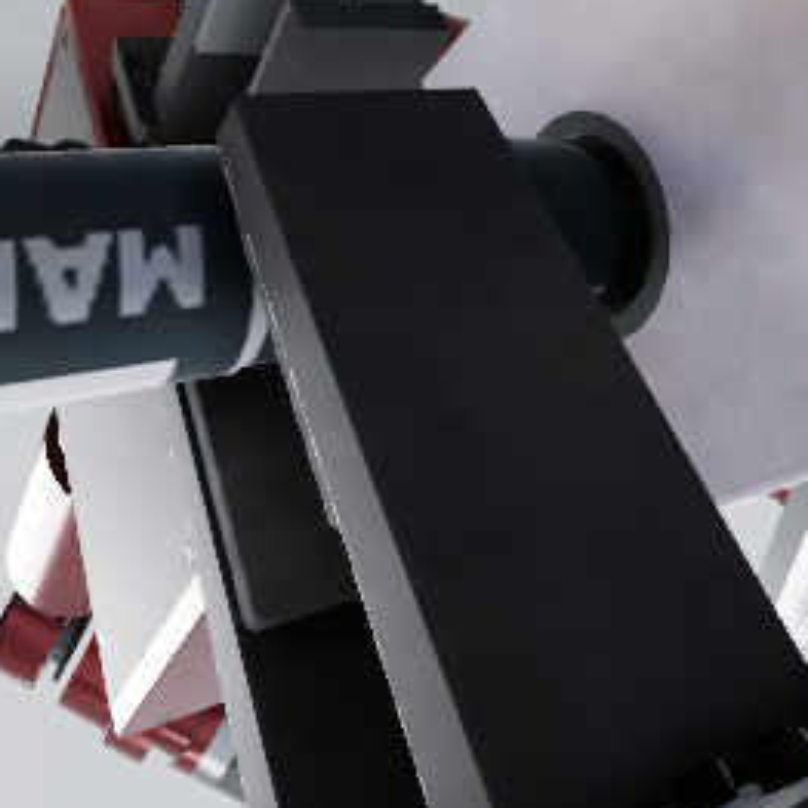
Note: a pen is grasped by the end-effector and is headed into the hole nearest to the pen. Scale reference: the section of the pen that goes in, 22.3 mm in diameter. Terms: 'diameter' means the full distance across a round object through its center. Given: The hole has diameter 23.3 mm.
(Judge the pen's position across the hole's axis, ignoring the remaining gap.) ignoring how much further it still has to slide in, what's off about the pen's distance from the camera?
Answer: it's too far

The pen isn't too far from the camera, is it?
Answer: Yes, it is.

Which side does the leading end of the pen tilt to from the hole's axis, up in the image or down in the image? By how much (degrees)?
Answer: 0°

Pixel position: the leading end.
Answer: (562, 223)

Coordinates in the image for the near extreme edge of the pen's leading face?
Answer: (620, 217)

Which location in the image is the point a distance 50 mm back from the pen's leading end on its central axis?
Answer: (191, 260)

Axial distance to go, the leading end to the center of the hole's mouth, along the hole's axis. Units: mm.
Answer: 2.2 mm

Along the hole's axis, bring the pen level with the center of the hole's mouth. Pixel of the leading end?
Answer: (574, 222)

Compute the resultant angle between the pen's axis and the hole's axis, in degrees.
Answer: 1°
